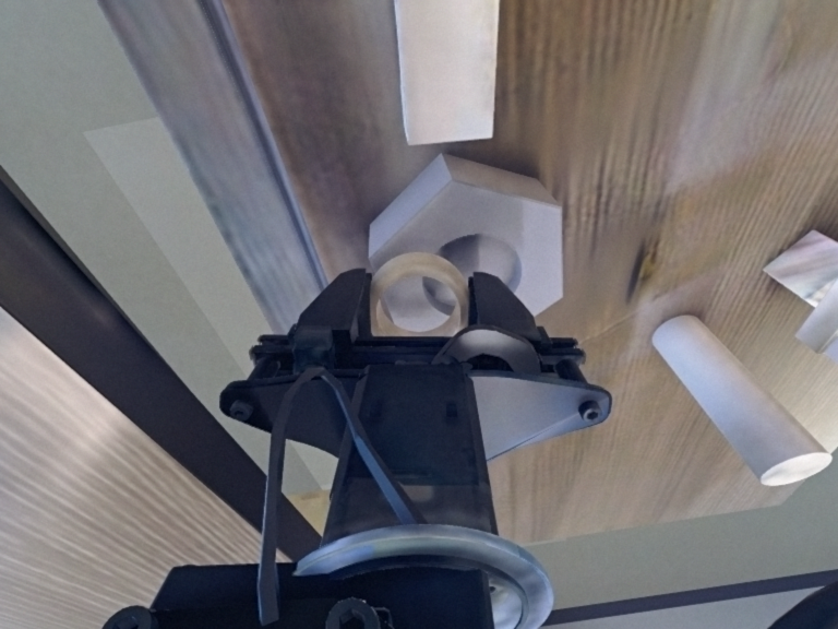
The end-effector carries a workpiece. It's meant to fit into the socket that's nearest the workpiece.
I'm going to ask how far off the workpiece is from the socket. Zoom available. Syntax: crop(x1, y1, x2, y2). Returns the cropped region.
crop(170, 90, 500, 420)
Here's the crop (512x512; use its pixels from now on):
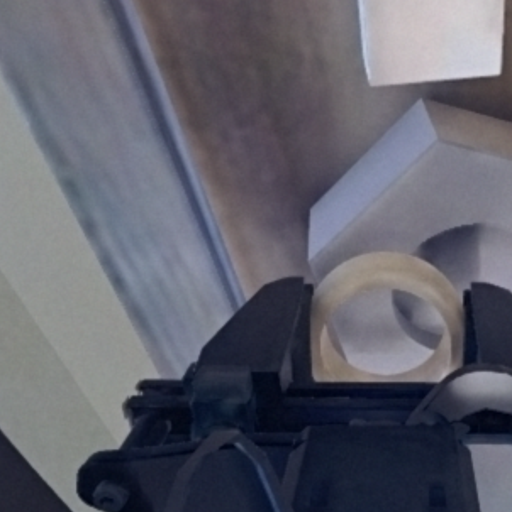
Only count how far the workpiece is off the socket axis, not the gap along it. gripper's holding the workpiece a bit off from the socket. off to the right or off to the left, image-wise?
to the left
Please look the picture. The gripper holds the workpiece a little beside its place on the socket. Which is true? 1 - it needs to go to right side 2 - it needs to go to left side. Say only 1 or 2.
1
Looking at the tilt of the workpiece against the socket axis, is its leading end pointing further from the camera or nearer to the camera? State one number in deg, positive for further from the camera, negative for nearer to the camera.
+12.1
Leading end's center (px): (385, 322)
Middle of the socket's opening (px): (469, 294)
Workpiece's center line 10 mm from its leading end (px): (385, 339)
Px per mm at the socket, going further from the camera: 2.9
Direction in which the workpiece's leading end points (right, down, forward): [0.00, -0.47, 0.88]
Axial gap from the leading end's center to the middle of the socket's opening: 8 mm
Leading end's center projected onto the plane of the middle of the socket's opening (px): (383, 304)
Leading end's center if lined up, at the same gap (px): (474, 311)
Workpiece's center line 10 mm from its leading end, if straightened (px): (388, 345)
